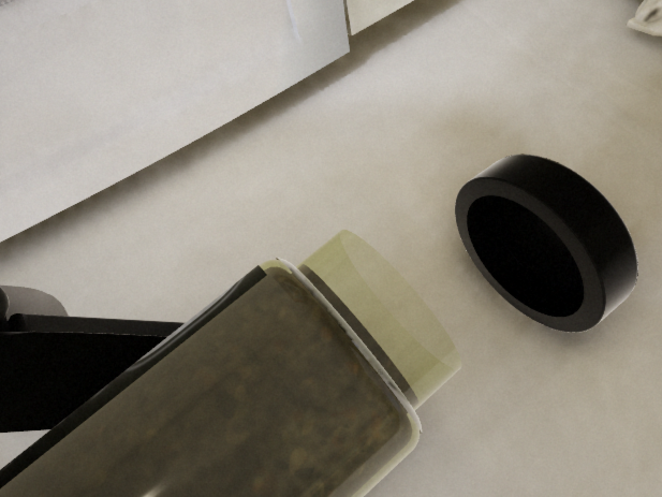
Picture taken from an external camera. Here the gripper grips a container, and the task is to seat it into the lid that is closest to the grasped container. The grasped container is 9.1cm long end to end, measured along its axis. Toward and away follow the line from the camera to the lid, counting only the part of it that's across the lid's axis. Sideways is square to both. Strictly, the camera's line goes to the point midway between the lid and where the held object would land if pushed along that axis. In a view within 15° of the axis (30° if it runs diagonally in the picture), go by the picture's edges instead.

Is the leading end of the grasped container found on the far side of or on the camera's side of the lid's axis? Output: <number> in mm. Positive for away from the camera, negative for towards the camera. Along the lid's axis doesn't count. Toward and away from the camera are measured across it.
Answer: -16.8

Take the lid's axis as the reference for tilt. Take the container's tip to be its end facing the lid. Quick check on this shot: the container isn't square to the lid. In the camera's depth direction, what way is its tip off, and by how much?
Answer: Toward the camera, 6°

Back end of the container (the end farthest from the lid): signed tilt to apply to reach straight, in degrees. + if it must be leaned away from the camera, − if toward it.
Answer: -6°

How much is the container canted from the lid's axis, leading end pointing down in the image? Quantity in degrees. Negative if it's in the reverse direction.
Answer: -4

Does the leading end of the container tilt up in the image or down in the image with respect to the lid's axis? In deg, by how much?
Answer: up, 4 degrees

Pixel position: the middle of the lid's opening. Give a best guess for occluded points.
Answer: x=519, y=257

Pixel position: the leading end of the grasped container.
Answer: x=396, y=299

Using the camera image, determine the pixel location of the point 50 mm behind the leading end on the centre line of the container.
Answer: x=186, y=480

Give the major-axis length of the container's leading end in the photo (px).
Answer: 182 px

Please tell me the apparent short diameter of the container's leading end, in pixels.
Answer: 33 px

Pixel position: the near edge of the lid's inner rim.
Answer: x=556, y=233

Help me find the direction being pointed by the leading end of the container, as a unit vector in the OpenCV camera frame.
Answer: [0.77, -0.62, 0.17]

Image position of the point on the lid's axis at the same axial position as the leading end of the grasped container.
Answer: x=405, y=346

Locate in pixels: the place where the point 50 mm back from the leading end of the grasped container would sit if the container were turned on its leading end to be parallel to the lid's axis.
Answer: x=167, y=469

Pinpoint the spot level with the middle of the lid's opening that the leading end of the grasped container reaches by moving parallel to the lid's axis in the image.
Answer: x=526, y=202
